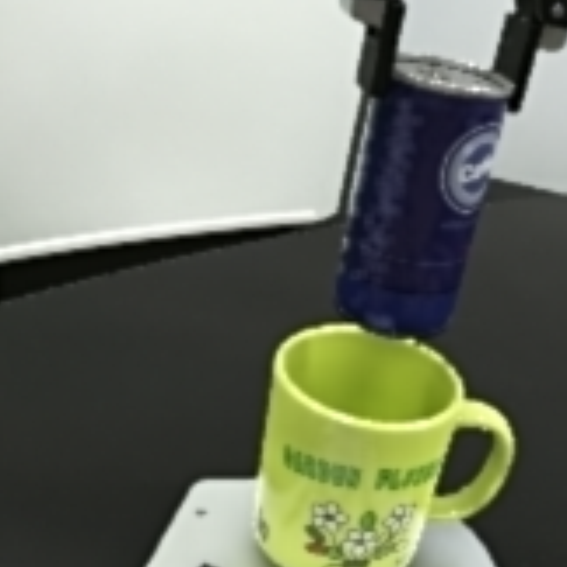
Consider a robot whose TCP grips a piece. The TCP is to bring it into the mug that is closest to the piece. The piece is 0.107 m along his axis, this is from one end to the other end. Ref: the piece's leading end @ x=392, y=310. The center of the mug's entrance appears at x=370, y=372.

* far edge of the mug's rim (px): x=380, y=332
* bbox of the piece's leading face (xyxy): [333, 284, 449, 340]
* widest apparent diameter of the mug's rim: 176 px
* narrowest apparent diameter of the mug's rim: 88 px
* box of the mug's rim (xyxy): [283, 328, 456, 422]
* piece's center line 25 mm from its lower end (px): x=403, y=258
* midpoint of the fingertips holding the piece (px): x=436, y=105
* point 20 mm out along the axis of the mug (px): x=379, y=333
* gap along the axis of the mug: 33.4 mm
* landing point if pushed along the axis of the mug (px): x=376, y=376
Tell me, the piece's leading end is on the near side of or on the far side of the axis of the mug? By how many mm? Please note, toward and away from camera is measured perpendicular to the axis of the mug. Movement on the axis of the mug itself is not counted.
Hard to tell from this view: probably between 7.0 mm to the near side and 6.0 mm to the far side. I'd look again from closer, or from another side.
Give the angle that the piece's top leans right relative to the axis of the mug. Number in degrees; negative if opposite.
-1
